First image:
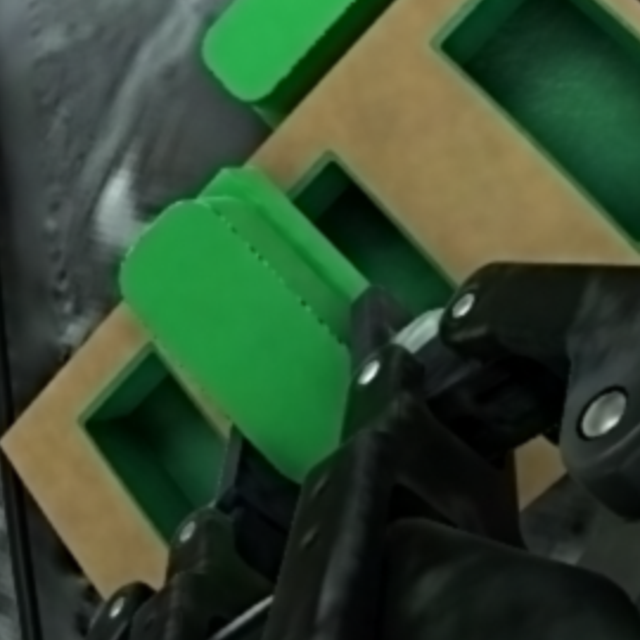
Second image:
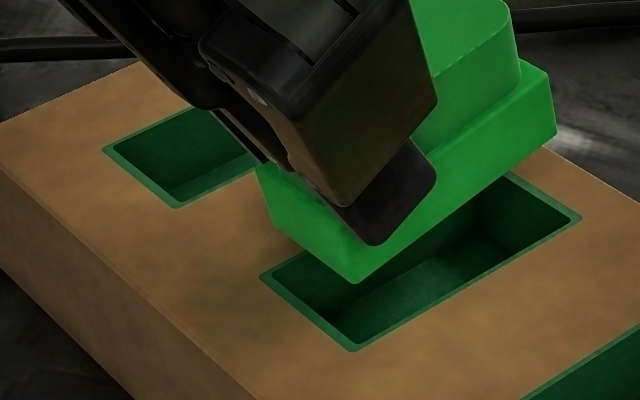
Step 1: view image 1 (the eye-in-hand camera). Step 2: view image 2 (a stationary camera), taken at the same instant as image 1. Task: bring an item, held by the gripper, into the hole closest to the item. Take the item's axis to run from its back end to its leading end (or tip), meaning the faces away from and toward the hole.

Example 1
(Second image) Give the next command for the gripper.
Swing the item's back end 8.7 degrees right and 5.9 degrees farther from the camera, pivoting on its leading end. Shift the item 0.001 m right and 0.013 m closer to the camera. Then push it straight in.
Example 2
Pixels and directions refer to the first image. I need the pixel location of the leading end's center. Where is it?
(304, 313)
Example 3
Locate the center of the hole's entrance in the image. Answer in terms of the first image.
(373, 304)
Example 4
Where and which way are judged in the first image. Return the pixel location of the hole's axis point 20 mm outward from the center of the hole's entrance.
(342, 306)
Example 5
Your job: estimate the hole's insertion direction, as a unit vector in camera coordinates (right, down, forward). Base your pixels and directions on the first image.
[0.44, 0.07, 0.90]
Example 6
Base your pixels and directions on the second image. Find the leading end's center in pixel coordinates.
(415, 178)
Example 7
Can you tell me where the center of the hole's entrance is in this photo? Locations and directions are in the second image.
(422, 247)
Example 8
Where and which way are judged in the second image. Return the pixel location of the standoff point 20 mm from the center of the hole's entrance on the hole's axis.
(419, 176)
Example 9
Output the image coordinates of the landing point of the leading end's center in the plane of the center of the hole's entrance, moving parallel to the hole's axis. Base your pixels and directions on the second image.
(417, 213)
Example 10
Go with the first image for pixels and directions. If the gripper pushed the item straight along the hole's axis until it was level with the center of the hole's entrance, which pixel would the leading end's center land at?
(322, 312)
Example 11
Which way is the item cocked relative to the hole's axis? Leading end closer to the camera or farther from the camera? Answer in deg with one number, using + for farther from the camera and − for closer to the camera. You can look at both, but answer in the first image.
6.1
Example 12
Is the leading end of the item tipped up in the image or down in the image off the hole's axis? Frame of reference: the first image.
Up
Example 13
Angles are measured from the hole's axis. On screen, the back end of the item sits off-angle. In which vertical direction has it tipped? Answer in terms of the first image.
Down
